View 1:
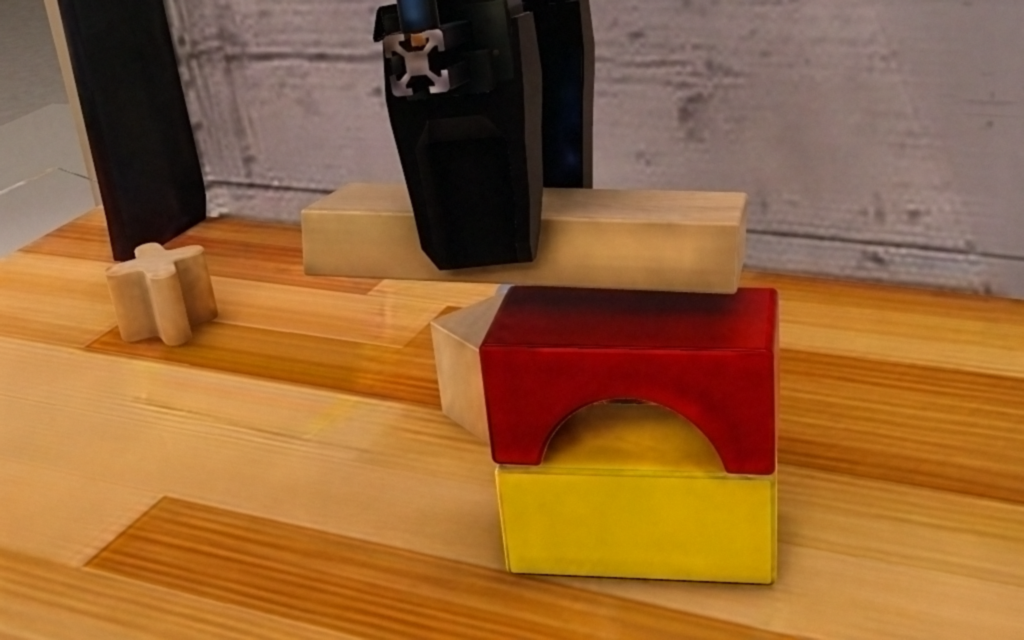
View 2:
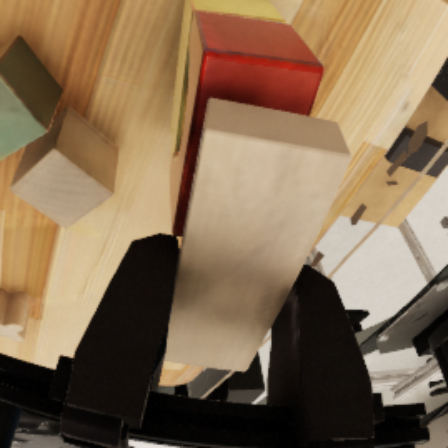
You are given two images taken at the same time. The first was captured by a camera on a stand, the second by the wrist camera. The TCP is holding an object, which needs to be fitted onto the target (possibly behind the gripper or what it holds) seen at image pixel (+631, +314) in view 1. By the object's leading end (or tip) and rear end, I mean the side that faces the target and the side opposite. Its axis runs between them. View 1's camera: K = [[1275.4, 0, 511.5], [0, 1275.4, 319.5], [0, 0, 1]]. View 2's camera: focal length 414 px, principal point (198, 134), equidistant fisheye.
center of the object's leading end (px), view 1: (527, 266)
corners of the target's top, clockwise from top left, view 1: (508, 283), (779, 285), (774, 351), (476, 345)
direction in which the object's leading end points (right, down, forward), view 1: [0.02, 0.95, 0.30]
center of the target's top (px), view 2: (240, 164)
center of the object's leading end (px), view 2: (233, 251)
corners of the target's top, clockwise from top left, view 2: (203, 50), (328, 67), (265, 241), (170, 238)
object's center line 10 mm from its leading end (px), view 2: (232, 279)
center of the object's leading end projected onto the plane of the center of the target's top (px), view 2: (227, 221)
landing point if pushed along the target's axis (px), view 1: (531, 315)
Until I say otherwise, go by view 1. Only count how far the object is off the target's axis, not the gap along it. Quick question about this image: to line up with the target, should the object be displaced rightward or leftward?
It should be displaced rightward.
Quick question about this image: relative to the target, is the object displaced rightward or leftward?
It's displaced leftward.
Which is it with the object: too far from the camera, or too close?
Too far from the camera, 4 mm.
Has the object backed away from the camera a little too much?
Yes
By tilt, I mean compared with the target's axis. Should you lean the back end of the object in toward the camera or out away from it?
toward
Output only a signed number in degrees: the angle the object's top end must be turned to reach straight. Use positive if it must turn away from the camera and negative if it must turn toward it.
-9.5
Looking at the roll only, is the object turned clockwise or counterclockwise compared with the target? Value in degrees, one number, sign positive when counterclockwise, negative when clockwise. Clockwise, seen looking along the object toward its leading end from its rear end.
+0.2
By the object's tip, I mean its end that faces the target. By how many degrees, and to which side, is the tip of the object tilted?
4.0° to the left
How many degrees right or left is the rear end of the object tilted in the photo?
4.0° right.
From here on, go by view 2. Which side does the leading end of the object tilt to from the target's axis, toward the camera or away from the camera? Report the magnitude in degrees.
5.6° away
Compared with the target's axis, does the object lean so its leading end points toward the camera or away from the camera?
away
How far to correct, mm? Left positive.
-7 mm
